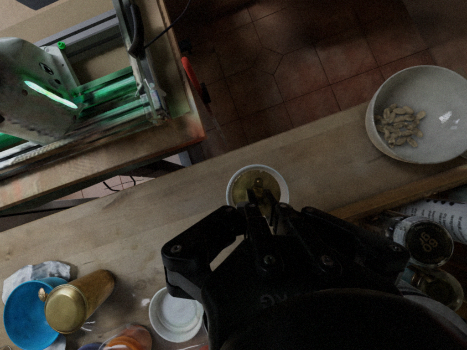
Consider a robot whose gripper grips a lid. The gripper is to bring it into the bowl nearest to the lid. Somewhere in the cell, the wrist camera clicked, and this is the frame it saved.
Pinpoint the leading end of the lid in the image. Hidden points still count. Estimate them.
[255, 193]

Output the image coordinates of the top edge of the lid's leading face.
[255, 169]

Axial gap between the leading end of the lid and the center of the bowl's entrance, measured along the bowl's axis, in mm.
Unclear when looking along the axis: roughly 7 to 31 mm. A look from the side would help.

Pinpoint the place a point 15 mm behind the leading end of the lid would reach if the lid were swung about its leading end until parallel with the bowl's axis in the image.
[256, 194]

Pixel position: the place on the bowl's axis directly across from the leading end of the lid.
[259, 197]

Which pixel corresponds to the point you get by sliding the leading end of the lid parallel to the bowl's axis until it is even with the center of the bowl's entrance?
[254, 192]

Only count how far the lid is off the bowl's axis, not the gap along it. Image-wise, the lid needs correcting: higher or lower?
Lower

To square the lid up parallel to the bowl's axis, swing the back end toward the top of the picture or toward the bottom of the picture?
up
